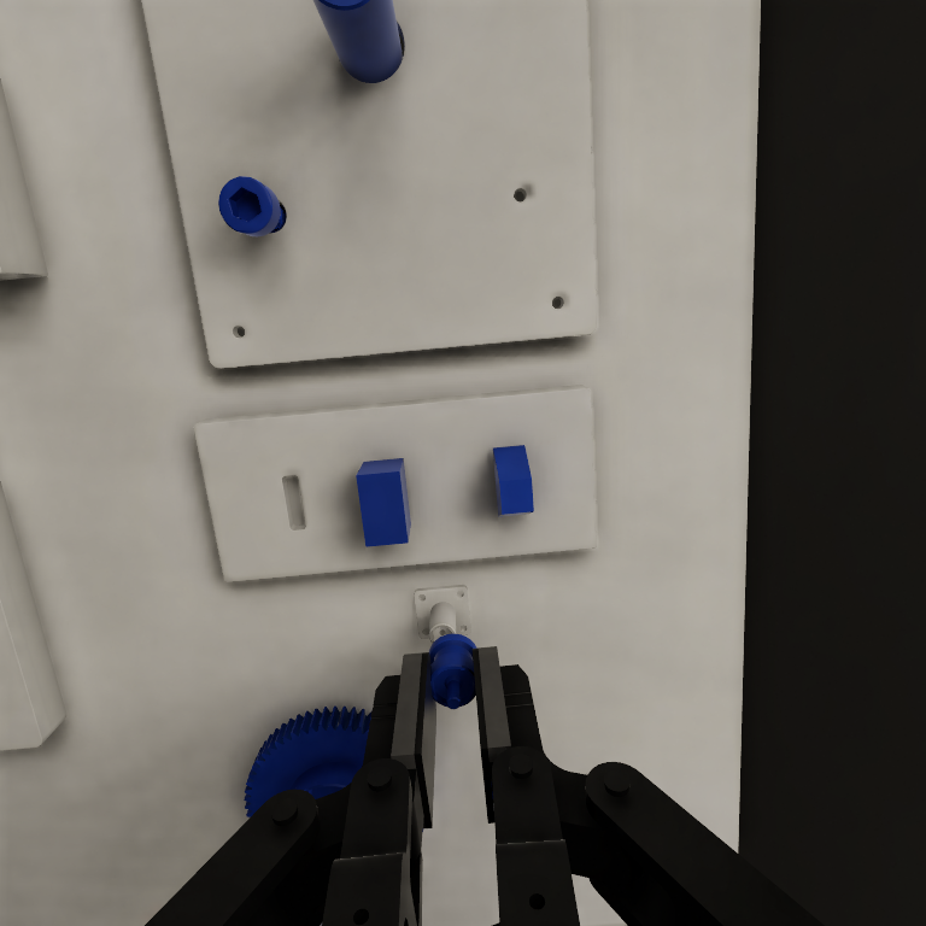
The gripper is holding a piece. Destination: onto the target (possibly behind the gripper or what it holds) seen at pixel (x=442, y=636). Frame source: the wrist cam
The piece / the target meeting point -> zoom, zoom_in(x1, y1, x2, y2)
zoom_in(390, 580, 530, 720)
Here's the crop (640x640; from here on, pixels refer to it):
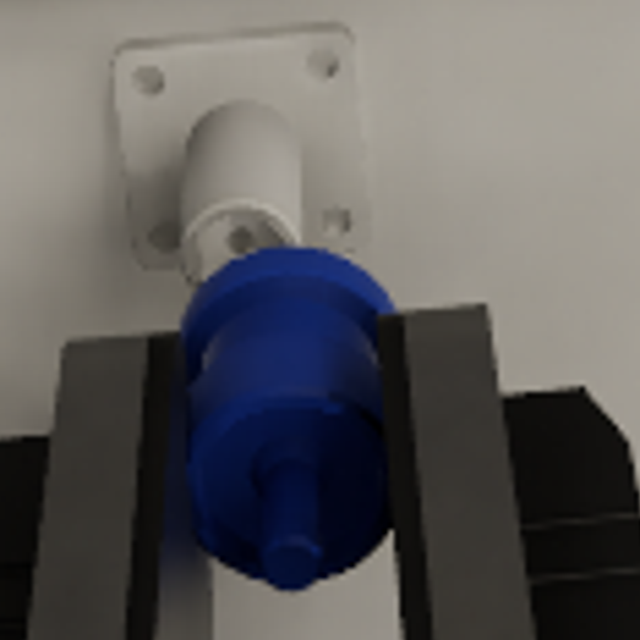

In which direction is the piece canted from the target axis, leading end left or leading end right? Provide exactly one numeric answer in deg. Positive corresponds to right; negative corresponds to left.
0

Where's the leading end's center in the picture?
(290, 344)

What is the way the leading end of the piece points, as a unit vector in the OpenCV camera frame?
[-0.02, -0.26, 0.97]

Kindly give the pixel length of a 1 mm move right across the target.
14.8

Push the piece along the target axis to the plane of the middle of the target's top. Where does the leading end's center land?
(288, 255)

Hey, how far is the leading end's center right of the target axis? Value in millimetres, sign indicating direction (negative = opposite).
+3

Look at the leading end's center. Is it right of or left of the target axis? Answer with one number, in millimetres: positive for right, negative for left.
+3

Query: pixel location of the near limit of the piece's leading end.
(290, 241)
